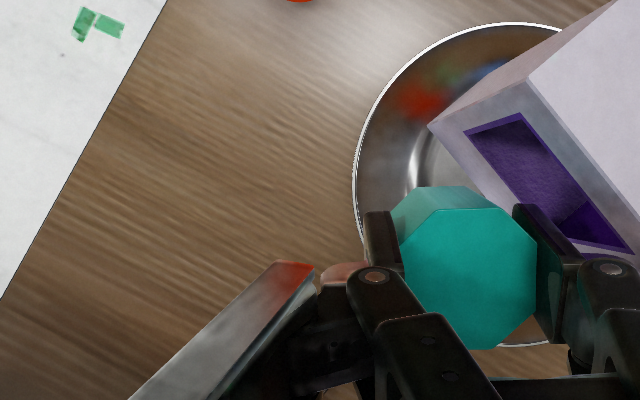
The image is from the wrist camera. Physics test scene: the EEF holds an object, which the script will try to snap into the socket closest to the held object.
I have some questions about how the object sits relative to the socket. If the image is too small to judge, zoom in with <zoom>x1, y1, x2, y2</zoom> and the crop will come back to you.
<zoom>320, 40, 640, 360</zoom>
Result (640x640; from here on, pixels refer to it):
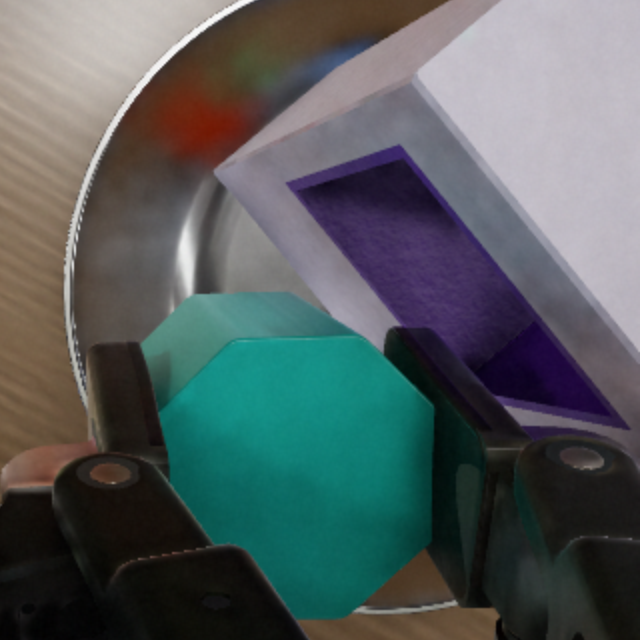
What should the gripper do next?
Tilt the object's back end 4 deg up in the image and 10 deg toward the camera, pivoting on its leading end. Roll it 3 deg counterclockwise, as seen from its back end. Then guide it straight in.
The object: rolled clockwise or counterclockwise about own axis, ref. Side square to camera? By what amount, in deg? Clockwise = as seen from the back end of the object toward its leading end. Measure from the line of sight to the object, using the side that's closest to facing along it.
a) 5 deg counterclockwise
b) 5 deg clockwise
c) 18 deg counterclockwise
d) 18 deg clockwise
d
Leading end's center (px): (360, 346)
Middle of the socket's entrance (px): (434, 289)
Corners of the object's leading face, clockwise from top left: (285, 284), (355, 326), (455, 425), (364, 362)
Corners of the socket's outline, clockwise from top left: (295, 190), (403, 158), (613, 417), (457, 388)
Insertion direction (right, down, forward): [0.77, -0.64, 0.02]
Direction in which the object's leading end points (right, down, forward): [0.69, -0.71, -0.13]
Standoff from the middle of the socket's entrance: 13.1 mm
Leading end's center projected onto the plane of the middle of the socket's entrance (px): (431, 287)
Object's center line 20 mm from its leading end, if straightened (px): (252, 438)
